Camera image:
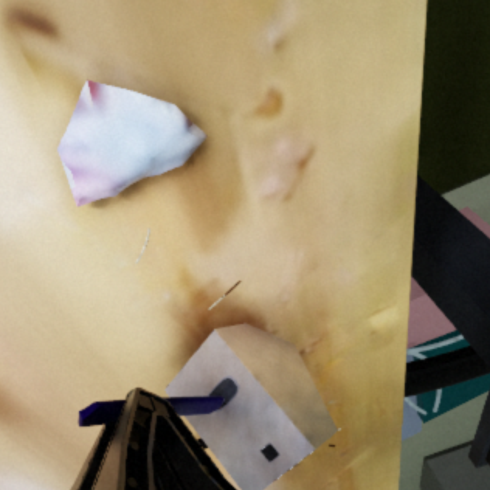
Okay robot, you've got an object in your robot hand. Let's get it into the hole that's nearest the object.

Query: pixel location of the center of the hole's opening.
(222, 394)
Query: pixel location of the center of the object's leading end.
(218, 404)
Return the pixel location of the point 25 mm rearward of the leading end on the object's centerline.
(186, 406)
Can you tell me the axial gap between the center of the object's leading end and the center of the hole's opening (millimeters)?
0
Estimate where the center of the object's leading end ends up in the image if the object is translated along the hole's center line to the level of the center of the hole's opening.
(219, 404)
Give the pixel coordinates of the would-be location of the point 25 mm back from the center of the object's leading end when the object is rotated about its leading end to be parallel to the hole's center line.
(184, 419)
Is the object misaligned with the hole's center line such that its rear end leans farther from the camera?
No
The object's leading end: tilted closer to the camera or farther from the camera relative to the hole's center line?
Farther
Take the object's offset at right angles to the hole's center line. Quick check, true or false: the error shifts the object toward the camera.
False
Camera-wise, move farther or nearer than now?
Nearer
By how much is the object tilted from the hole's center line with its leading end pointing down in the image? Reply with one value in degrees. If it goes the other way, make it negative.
10
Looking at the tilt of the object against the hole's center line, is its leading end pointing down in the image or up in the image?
Down
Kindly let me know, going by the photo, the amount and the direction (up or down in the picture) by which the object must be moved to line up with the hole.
Up, 4 mm
